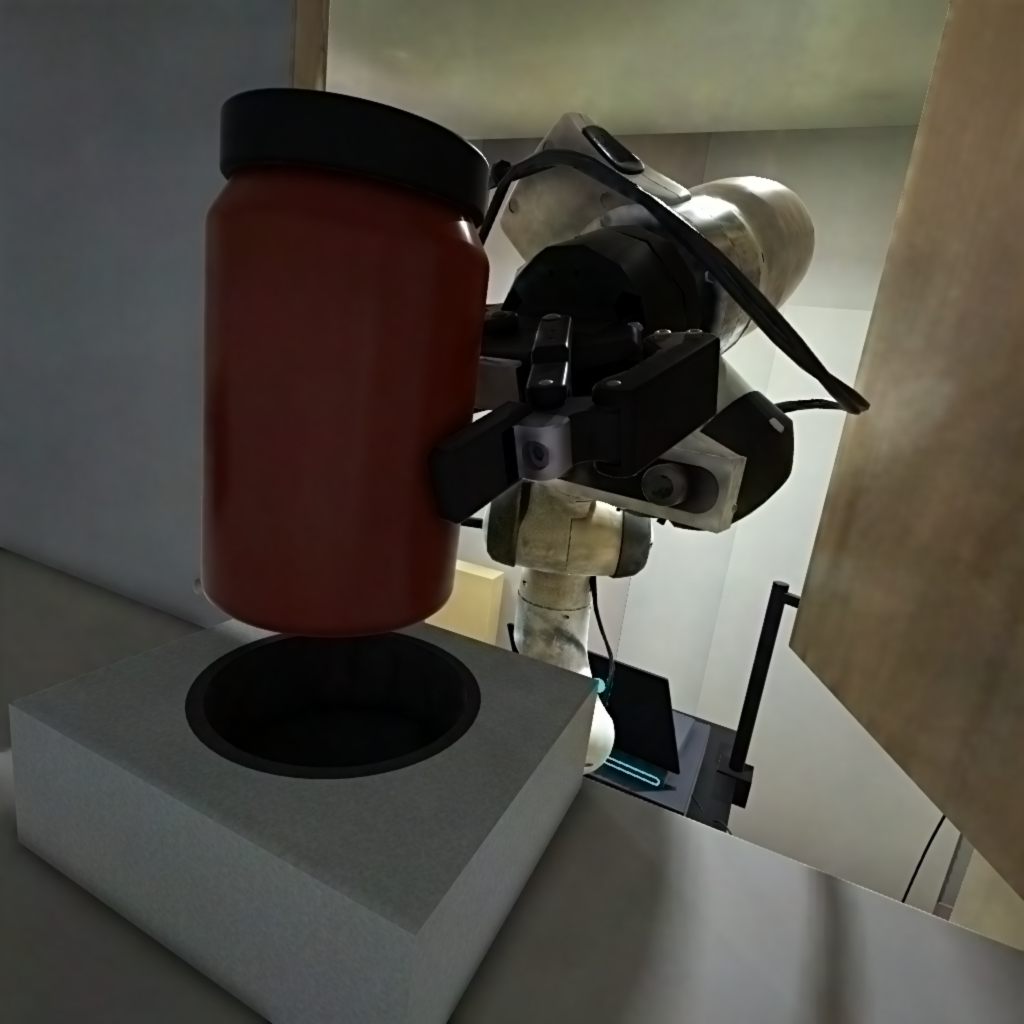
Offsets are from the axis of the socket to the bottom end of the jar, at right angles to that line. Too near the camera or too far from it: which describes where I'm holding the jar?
Too far from it.
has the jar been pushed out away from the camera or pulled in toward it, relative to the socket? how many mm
pushed out away from the camera, 14 mm
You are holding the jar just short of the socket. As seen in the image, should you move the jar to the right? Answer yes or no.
Yes
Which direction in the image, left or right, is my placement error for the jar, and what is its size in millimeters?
Left, 4 mm
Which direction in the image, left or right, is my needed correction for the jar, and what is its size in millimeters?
Right, 4 mm
